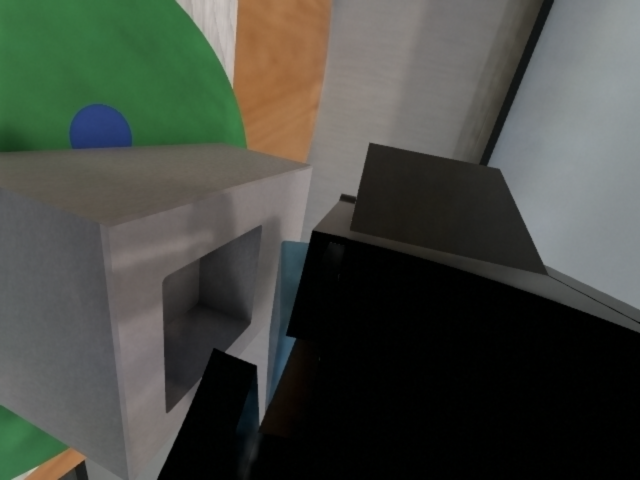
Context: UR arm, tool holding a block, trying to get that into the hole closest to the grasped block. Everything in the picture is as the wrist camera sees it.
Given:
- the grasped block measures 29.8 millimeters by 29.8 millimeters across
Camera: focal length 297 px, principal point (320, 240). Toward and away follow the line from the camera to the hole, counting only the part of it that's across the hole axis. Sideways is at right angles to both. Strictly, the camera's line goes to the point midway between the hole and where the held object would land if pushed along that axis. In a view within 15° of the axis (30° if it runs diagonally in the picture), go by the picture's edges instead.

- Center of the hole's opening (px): (220, 308)
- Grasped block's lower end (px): (273, 328)
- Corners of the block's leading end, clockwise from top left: (281, 238), (280, 325), (262, 439), (269, 330)
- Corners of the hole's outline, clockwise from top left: (161, 278), (262, 223), (250, 323), (165, 416)
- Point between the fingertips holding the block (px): (356, 306)
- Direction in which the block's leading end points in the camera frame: [-0.98, -0.11, -0.18]
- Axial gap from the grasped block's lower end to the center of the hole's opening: 12 mm
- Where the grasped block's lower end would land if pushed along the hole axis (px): (227, 310)
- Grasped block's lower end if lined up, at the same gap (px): (267, 327)
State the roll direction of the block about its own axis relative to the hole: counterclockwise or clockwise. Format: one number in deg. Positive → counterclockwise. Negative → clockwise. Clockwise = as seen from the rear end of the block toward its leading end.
3.0
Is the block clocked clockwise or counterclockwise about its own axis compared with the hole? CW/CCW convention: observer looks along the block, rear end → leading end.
Counterclockwise
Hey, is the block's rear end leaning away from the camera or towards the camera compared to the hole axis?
Away
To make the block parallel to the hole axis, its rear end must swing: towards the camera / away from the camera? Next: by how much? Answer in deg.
19.1° towards
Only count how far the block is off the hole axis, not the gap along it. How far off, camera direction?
4 mm too far from the camera.
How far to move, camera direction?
4 mm toward the camera.
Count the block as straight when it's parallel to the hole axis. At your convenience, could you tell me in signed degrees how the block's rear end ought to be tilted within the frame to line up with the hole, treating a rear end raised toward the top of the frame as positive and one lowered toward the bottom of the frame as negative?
-17.8°
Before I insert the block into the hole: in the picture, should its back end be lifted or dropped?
Dropped
